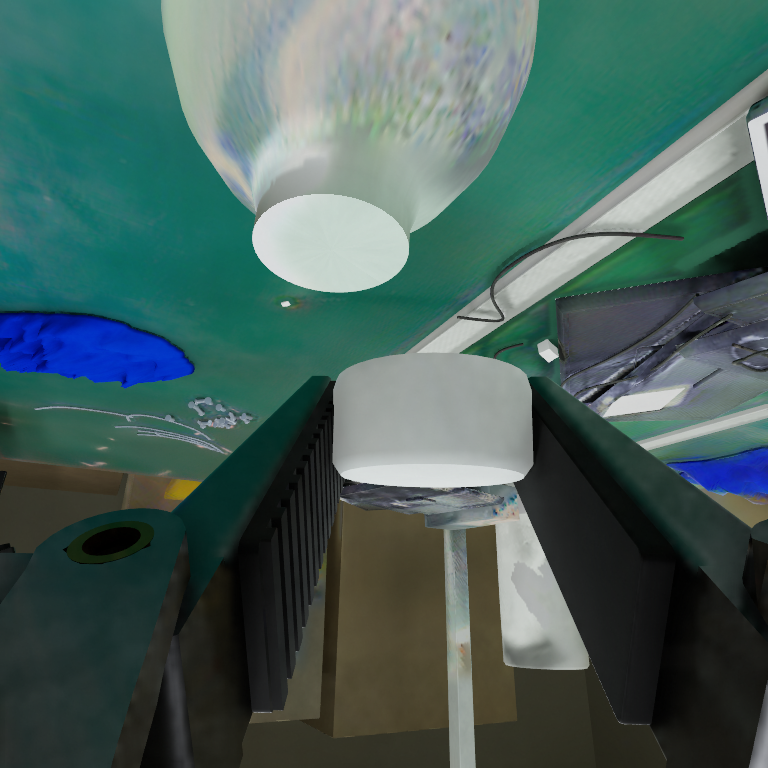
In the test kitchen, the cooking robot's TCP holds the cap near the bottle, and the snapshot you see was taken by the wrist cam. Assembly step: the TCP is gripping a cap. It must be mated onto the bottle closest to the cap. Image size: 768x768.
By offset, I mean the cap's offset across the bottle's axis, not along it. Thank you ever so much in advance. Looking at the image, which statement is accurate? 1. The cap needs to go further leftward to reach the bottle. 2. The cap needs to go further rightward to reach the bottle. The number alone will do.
1
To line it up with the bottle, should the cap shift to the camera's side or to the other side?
the camera's side
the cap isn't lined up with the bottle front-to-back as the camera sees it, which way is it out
back, away from the camera
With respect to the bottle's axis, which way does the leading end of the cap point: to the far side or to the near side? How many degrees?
6 degrees to the near side
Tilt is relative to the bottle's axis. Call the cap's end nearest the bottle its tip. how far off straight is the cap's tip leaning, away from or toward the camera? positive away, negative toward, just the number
-6°
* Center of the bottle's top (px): [331, 249]
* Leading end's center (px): [430, 385]
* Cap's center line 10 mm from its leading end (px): [431, 438]
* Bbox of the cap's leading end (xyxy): [335, 351, 530, 409]
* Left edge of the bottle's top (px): [253, 248]
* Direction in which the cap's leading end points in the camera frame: [0.02, -0.96, 0.29]
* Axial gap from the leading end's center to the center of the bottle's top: 2.5 cm
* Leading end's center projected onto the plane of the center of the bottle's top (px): [428, 270]
